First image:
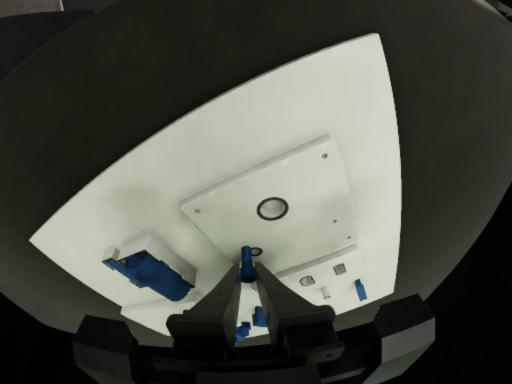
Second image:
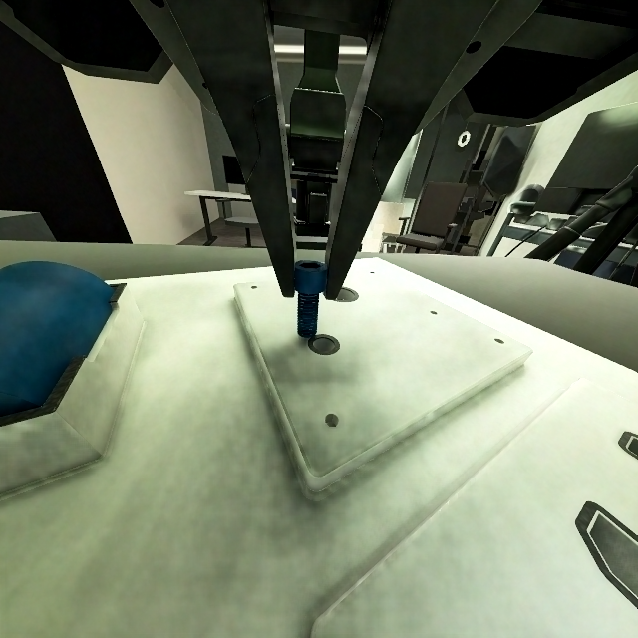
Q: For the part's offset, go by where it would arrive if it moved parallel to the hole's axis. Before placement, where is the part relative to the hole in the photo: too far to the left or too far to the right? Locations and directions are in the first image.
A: It's too far to the left.
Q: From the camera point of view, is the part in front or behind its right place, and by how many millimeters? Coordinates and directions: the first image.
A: In front, 6.3 mm
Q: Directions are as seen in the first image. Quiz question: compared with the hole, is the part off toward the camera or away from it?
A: Toward it
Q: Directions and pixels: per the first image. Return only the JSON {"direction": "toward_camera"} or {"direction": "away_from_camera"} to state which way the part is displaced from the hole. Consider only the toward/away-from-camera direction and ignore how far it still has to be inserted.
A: {"direction": "toward_camera"}
